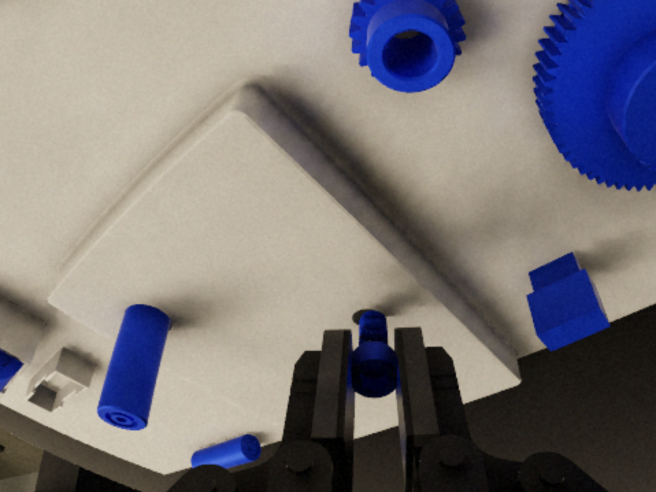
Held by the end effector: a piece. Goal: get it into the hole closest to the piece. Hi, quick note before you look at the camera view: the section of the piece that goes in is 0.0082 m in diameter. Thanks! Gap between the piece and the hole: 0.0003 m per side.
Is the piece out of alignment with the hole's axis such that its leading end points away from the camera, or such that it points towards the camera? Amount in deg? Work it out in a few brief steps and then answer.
If it were straight, the piece would be seen about 54° from end-on
It's seen about 31° from end-on
Its back end leans 54 - 31 = 23° towards the camera, so its leading end points away from the camera
=> away, 23°
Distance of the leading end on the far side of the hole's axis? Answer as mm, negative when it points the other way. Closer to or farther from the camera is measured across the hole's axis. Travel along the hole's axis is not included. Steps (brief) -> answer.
Leading end at [373, 321], hole at [367, 318]
Gap along the axis ≈ 3.6 mm
Pushed straight in, it lands at [372, 311]
Its miss has a component of 6.5 px towards the camera
Scale that way ≈ 1.94 px/mm
Offset = 6.5 / 1.94 = 3.4 mm
=> -3.4
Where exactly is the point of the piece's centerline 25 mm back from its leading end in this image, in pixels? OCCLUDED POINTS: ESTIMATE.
[374, 371]
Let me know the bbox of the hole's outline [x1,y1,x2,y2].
[352, 309, 381, 326]
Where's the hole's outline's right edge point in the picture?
[381, 318]
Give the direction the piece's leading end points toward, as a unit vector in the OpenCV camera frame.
[-0.08, -0.49, 0.87]
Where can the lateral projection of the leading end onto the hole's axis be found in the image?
[367, 327]
